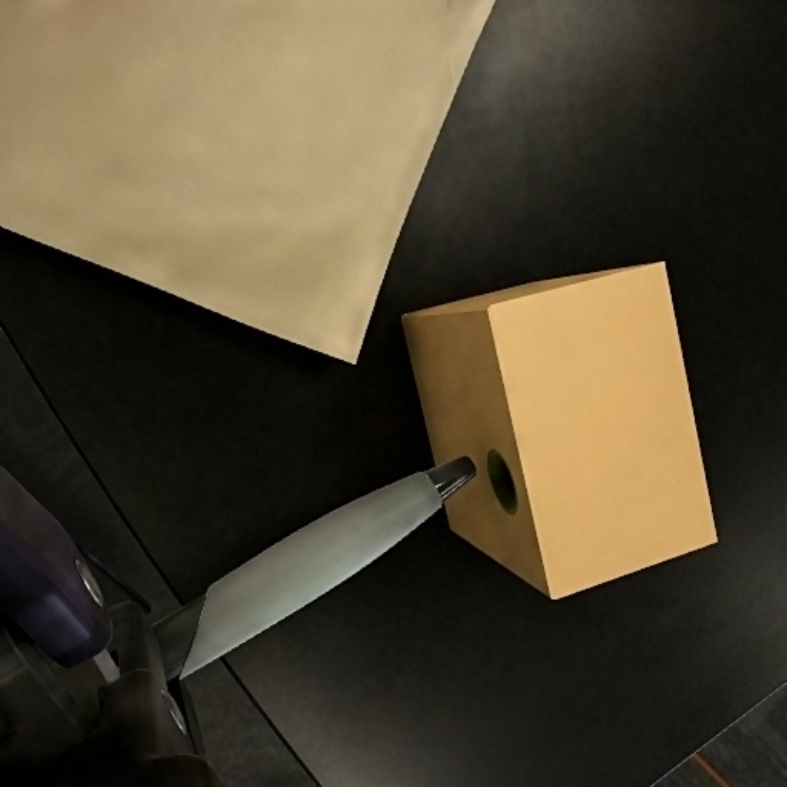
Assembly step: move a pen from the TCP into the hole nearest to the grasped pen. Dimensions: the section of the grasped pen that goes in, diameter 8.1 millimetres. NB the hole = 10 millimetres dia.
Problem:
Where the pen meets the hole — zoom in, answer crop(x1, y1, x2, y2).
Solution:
crop(250, 340, 580, 670)
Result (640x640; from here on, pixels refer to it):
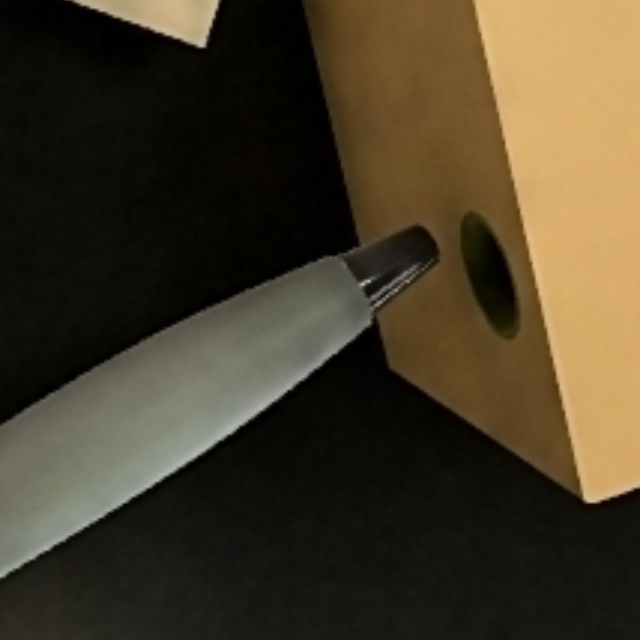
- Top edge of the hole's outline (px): (471, 219)
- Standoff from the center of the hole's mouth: 2.8 mm
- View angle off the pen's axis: 72°
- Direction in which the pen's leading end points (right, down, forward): [0.84, -0.47, 0.27]
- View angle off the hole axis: 71°
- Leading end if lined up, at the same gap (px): (459, 284)
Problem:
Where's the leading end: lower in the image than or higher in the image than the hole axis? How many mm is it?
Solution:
Higher, 4.3 mm
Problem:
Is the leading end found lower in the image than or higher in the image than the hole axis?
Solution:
Higher
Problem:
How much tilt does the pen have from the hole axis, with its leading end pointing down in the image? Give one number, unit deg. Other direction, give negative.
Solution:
-14
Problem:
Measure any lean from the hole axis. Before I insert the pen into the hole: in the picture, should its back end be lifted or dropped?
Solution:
Lifted
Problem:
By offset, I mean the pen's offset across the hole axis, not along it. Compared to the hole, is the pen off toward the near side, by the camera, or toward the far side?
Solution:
Toward the far side, 4.6 mm.
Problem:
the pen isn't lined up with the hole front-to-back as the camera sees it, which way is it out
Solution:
back, away from the camera
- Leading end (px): (428, 242)
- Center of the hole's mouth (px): (489, 275)
